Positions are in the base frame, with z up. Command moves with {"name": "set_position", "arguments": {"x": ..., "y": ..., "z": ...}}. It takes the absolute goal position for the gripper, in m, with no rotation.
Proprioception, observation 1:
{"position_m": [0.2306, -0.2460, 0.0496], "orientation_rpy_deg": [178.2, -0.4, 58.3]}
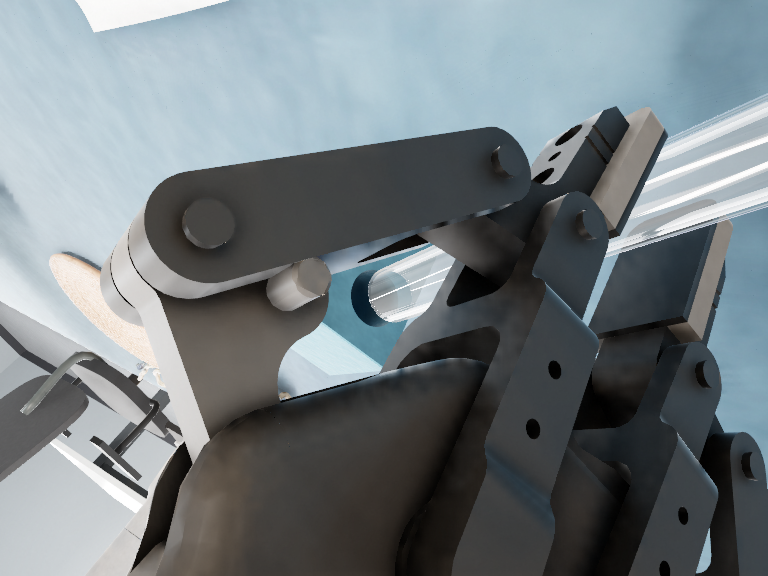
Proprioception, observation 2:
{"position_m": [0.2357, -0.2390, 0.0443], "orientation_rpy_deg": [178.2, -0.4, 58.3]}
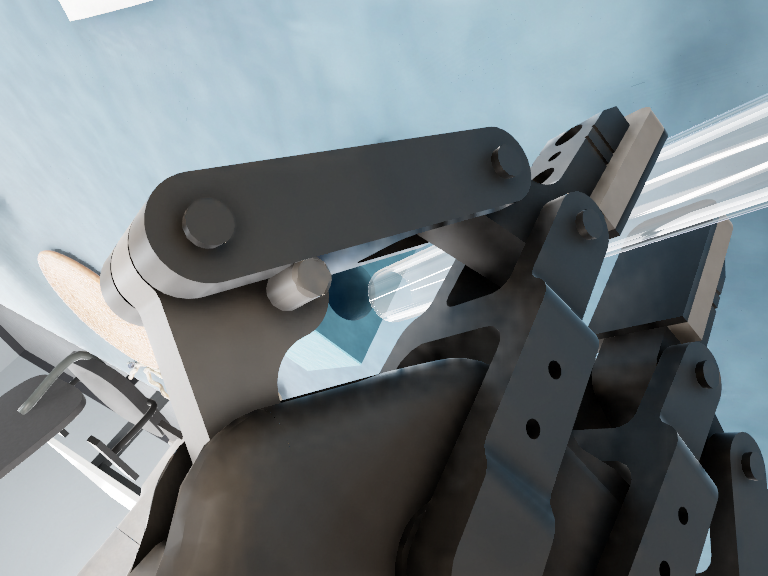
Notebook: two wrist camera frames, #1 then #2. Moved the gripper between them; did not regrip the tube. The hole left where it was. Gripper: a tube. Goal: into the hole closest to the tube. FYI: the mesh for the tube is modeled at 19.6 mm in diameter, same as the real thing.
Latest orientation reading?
[178.2, -0.4, 58.3]
